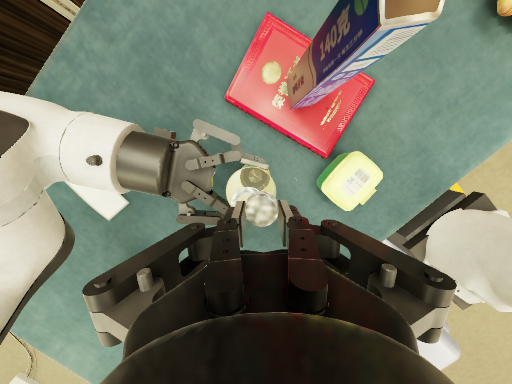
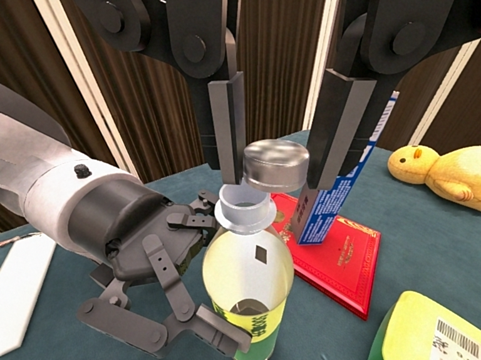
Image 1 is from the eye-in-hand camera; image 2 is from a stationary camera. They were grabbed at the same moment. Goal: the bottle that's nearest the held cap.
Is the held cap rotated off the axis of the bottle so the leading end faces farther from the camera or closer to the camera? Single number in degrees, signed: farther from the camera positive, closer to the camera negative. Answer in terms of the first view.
+2
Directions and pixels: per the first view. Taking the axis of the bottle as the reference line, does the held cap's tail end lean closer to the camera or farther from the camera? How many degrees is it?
closer, 2°
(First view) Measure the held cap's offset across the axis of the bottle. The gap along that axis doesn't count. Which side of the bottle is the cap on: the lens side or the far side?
the lens side
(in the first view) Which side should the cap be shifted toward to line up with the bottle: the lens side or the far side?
the far side
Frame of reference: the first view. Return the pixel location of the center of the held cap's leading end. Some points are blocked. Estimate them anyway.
(261, 206)
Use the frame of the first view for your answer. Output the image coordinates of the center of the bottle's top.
(247, 206)
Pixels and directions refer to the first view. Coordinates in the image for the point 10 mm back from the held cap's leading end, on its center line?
(261, 210)
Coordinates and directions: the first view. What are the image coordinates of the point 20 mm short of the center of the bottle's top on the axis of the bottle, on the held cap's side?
(245, 213)
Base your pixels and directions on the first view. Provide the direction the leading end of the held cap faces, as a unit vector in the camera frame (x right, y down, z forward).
[0.02, -0.19, 0.98]
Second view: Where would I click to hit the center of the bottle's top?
(244, 191)
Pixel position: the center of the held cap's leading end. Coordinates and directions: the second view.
(273, 175)
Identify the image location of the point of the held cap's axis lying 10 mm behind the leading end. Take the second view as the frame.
(275, 154)
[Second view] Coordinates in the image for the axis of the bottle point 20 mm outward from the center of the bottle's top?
(243, 153)
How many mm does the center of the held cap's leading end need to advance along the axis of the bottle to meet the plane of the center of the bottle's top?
9 mm
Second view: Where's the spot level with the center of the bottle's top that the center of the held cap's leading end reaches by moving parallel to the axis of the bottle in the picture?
(272, 190)
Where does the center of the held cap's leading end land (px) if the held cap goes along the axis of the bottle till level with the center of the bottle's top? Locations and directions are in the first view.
(261, 204)
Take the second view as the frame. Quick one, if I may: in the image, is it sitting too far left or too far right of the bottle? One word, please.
right
